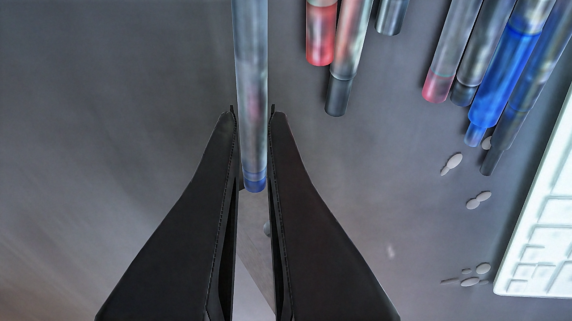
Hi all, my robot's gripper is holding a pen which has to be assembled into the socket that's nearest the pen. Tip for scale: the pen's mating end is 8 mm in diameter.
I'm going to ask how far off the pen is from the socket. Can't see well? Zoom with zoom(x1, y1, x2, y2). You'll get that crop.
zoom(210, 110, 390, 290)
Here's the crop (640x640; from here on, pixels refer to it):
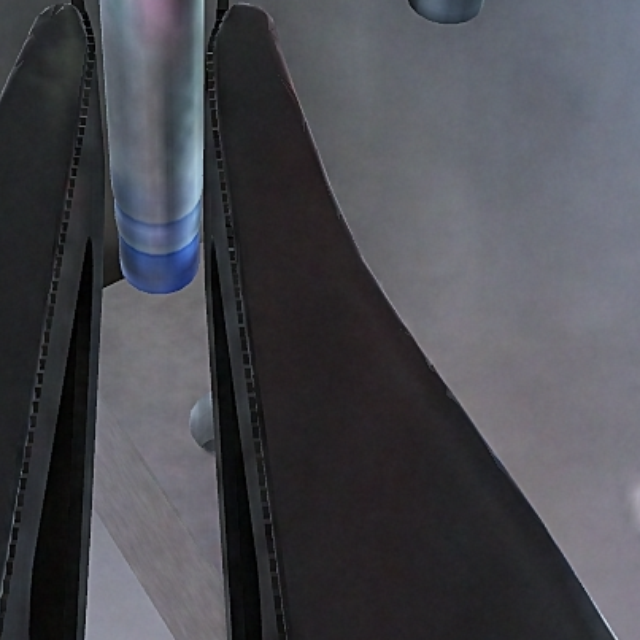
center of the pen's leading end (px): (160, 265)
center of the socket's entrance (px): (229, 422)
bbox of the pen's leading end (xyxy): [121, 235, 198, 297]
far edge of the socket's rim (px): (229, 387)
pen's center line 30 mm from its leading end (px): (153, 49)
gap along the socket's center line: 35.2 mm
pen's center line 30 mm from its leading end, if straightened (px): (153, 47)
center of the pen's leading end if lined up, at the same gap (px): (234, 229)
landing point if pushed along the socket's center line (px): (165, 456)
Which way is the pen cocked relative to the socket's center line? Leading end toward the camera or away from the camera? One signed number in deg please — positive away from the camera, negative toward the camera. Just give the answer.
0
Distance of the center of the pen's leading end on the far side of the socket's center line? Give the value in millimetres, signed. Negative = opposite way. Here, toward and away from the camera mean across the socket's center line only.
-4.5
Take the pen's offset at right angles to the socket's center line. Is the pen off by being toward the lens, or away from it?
Toward the lens, 4.5 mm.
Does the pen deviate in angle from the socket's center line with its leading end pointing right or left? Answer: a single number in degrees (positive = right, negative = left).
0
